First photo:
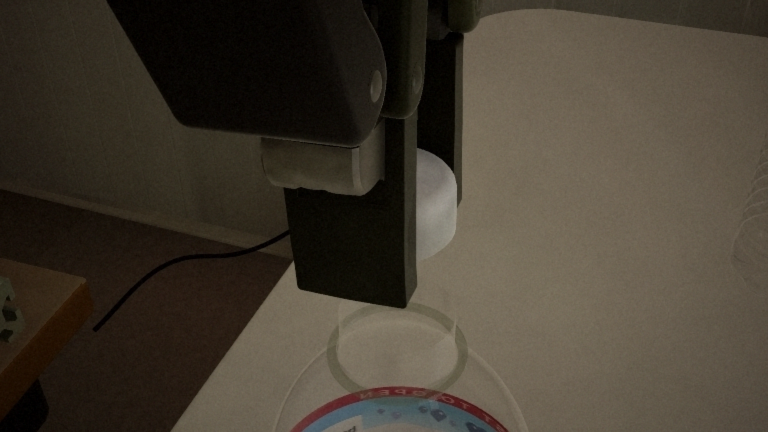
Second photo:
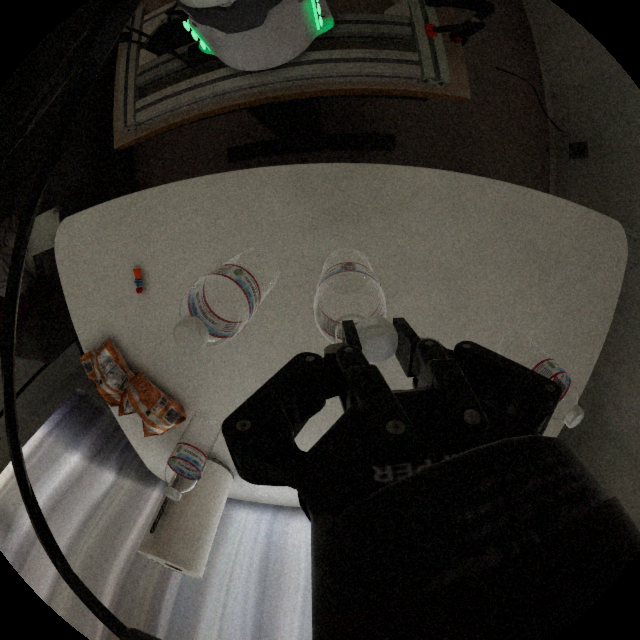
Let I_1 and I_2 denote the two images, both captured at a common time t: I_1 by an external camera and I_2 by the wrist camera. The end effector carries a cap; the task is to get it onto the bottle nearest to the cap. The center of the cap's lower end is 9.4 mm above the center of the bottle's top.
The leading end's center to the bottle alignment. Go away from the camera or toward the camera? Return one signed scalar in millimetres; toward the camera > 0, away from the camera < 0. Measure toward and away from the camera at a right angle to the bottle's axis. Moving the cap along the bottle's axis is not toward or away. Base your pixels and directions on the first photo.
14.5

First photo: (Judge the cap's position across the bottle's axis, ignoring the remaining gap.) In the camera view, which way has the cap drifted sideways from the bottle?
To the left

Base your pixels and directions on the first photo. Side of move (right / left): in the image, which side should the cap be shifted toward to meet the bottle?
Right

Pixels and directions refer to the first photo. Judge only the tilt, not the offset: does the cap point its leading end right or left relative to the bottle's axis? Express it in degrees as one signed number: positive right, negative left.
-1
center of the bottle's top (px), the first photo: [397, 311]
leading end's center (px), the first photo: [383, 225]
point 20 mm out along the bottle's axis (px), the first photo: [397, 227]
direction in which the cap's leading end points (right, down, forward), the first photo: [-0.01, 0.84, 0.54]
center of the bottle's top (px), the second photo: [352, 339]
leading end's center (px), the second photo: [373, 336]
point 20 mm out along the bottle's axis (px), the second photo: [353, 355]
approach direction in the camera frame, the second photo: [0.06, -0.42, 0.90]
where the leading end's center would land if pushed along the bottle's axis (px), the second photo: [372, 329]
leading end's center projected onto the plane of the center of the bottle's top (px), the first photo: [383, 261]

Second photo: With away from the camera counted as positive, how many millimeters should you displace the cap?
5.0 mm

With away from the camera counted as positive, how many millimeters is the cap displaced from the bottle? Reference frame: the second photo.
-5.0 mm
